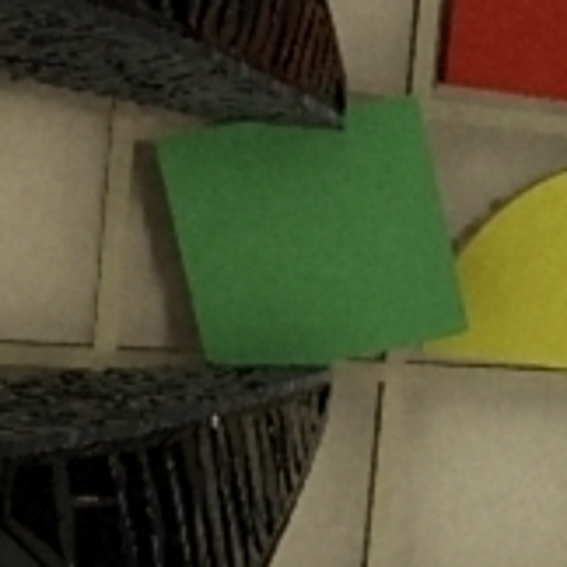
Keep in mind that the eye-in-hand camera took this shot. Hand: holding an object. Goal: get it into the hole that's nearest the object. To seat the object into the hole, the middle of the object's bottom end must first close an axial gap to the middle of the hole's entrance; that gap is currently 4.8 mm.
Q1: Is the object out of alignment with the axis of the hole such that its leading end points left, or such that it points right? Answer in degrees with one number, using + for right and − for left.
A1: 4
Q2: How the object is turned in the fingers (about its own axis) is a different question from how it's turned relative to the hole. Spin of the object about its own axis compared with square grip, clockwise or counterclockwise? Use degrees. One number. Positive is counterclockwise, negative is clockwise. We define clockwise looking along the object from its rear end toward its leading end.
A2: 15
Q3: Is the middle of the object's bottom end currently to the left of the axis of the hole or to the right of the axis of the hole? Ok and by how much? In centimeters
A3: right, 0.42 cm
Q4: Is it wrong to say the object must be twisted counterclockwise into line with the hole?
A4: Yes
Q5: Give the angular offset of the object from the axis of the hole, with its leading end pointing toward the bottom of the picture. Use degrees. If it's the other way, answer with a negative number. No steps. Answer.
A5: 6
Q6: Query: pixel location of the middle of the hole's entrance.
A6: (267, 229)
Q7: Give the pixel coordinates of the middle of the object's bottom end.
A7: (314, 239)
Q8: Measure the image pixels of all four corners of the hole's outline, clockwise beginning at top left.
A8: (136, 83), (411, 115), (387, 363), (113, 350)
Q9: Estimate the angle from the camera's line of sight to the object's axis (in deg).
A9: 4 degrees
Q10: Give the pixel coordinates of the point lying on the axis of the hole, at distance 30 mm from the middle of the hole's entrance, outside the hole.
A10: (309, 257)
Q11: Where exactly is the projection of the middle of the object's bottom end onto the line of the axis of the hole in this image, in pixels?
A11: (273, 233)
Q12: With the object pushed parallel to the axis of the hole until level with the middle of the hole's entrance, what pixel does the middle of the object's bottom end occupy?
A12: (307, 234)
